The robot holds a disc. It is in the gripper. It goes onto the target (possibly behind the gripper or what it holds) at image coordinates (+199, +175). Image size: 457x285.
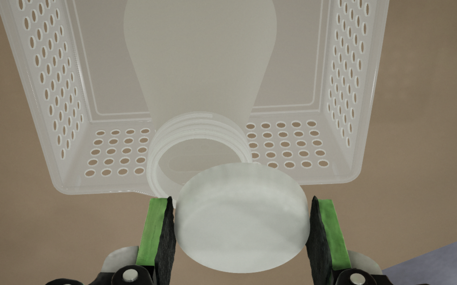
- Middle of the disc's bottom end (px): [241, 208]
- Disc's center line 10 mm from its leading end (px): [241, 227]
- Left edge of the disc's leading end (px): [176, 208]
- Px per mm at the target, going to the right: 2.4
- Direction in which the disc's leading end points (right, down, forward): [0.01, -0.66, 0.75]
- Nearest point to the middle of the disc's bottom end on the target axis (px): [199, 200]
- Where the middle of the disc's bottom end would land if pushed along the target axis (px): [239, 182]
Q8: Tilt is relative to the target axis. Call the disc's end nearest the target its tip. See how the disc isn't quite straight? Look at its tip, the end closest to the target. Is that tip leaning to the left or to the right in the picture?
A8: Right
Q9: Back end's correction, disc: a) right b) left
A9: a
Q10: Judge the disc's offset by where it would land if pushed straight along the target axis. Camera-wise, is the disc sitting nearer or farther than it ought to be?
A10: farther
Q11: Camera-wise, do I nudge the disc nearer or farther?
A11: nearer
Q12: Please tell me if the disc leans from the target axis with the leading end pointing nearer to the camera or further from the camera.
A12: Nearer
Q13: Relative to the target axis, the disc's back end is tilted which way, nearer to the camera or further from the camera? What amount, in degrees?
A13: 6° further
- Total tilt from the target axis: 7°
